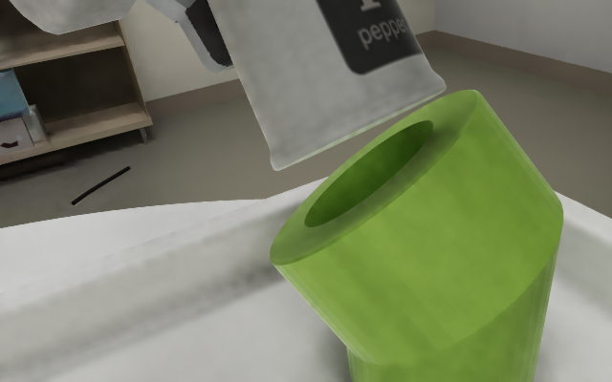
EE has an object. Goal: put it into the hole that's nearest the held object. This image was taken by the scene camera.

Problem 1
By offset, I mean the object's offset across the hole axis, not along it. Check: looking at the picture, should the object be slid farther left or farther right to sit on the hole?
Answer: Farther left
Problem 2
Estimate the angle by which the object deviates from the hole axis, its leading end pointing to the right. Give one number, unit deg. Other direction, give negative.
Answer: -14
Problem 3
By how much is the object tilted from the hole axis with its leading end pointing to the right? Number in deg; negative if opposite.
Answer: -14
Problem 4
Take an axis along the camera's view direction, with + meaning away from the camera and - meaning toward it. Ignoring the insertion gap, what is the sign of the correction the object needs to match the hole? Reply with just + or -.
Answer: +
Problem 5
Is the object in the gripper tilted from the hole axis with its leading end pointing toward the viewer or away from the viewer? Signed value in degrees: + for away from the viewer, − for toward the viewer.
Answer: -9
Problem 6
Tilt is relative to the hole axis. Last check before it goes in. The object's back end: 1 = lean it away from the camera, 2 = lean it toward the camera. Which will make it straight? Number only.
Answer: 2
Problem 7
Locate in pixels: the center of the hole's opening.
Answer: (365, 172)
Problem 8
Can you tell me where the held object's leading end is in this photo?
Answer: (359, 132)
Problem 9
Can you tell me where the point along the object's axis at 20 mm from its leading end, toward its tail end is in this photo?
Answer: (324, 58)
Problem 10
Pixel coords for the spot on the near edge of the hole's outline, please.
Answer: (377, 189)
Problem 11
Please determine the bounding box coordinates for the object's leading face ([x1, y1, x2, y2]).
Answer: [275, 89, 447, 171]
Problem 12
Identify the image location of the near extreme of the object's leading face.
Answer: (363, 127)
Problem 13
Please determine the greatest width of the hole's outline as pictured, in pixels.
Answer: 163 px
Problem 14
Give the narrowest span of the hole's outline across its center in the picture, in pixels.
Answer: 35 px
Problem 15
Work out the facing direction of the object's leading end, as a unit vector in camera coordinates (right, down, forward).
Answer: [0.43, 0.90, 0.04]
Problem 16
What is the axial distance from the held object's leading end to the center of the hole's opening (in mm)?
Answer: 13.1 mm
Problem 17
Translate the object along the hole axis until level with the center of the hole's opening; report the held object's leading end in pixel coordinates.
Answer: (391, 172)
